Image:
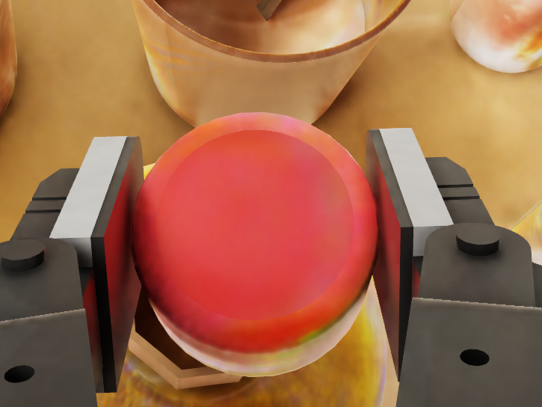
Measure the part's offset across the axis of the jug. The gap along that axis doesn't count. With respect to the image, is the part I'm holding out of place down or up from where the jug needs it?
up

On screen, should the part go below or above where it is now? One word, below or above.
below

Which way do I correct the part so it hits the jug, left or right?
left

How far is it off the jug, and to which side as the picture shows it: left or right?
7.6 mm to the right

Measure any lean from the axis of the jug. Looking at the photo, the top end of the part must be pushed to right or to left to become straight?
right

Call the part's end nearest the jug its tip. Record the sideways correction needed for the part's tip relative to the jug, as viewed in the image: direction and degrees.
Left, 6°

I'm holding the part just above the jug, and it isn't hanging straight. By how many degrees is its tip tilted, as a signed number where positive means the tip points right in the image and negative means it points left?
6°

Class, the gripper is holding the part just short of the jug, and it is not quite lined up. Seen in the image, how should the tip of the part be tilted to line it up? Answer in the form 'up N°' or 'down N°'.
up 2°

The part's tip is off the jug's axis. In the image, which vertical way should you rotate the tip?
Up
